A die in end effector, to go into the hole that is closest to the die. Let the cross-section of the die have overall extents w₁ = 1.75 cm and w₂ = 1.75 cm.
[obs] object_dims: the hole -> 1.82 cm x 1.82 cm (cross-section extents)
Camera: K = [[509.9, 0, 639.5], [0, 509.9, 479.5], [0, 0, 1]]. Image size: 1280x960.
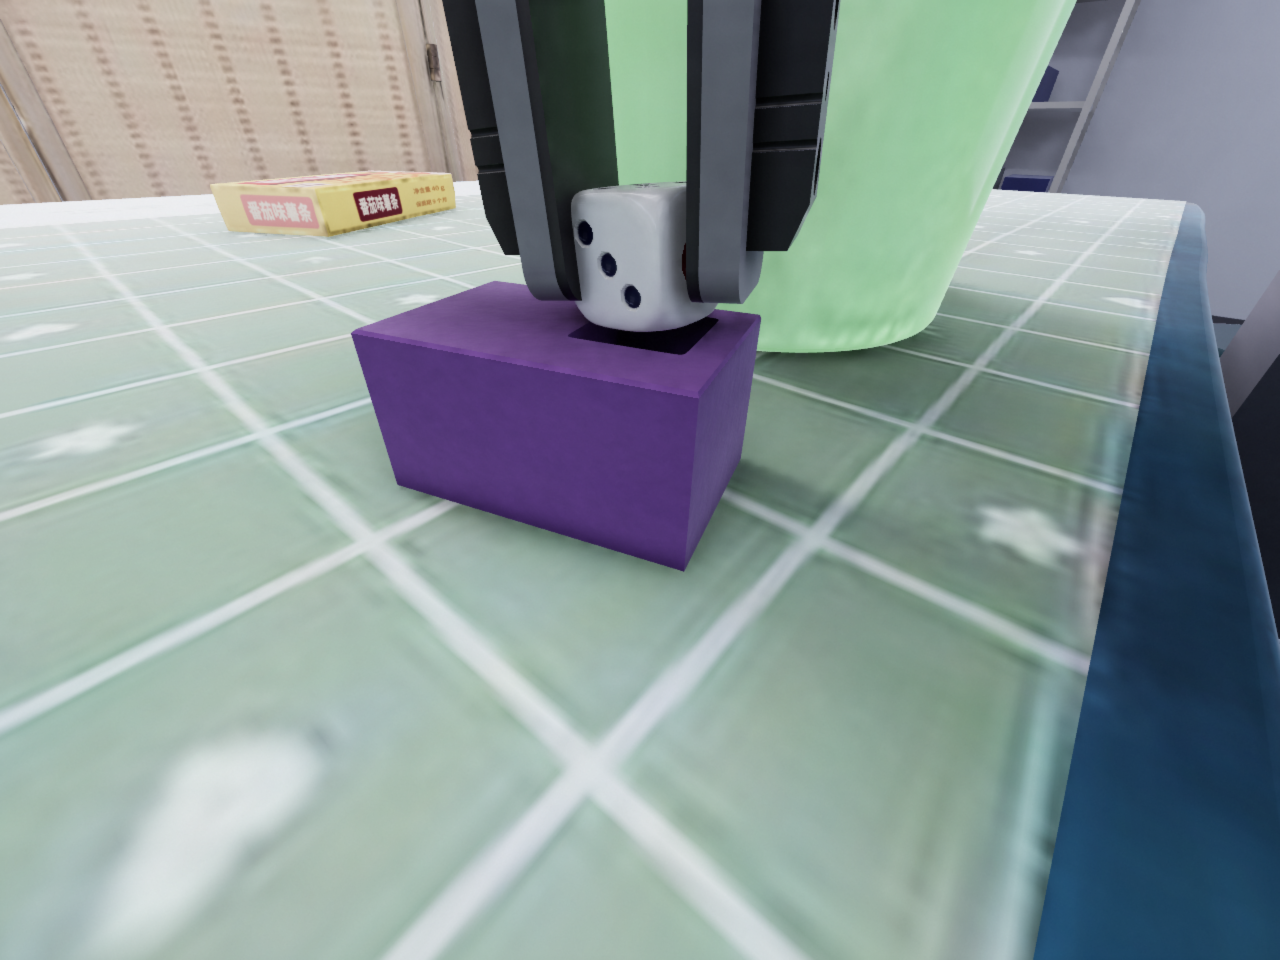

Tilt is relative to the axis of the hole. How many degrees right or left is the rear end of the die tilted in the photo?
5° left.
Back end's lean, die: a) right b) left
b
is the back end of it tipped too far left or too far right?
left
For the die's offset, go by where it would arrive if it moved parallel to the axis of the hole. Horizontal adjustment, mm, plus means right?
-0.6 mm
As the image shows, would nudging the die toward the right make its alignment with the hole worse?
Yes
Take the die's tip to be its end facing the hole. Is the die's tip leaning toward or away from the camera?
It's leaning toward the camera.
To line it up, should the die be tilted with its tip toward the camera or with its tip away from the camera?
Tilt it 2° with its tip away from the camera.
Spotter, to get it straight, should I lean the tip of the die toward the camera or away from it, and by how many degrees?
Away from the camera, 2°
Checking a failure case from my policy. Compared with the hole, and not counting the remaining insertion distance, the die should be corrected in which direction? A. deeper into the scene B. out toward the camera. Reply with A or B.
B
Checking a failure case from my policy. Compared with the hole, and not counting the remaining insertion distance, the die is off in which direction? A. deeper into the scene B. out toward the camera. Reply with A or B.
A
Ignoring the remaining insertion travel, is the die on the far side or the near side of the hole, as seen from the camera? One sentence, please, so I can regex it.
It is on the far side.
